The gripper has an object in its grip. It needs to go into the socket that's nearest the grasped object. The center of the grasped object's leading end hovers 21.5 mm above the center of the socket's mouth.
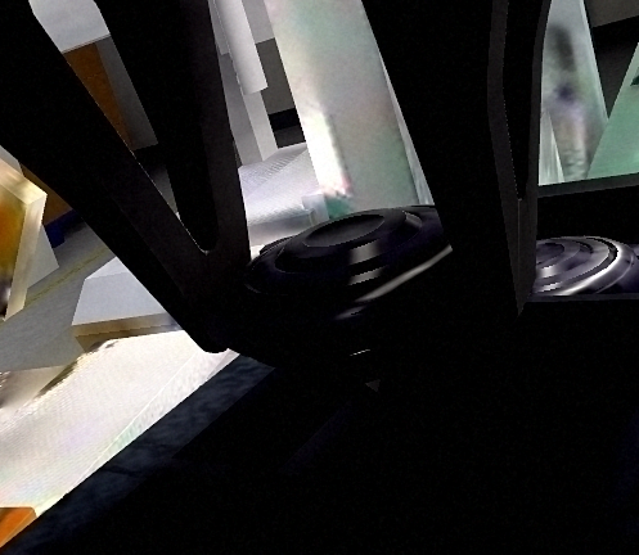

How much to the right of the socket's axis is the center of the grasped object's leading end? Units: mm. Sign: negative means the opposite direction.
-5.8
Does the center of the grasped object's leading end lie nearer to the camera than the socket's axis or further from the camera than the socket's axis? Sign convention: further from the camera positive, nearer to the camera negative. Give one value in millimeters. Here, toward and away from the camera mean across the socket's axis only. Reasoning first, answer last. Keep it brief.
Bottom at (366, 309), socket at (426, 380)
Gap along the axis ≈ 21.5 mm
Pushed straight in, it lands at (404, 435)
Its miss has a component of 47.9 px nearer to the camera
Scale that way ≈ 2.88 px/mm
Offset = 47.9 / 2.88 = 16.6 mm
Answer: -16.6
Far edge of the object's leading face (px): (357, 267)
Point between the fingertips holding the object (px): (358, 323)
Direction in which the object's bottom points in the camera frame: [0.33, 0.91, 0.26]
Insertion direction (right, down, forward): [0.33, 0.91, 0.25]
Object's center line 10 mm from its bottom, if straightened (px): (348, 247)
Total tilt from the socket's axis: 0°
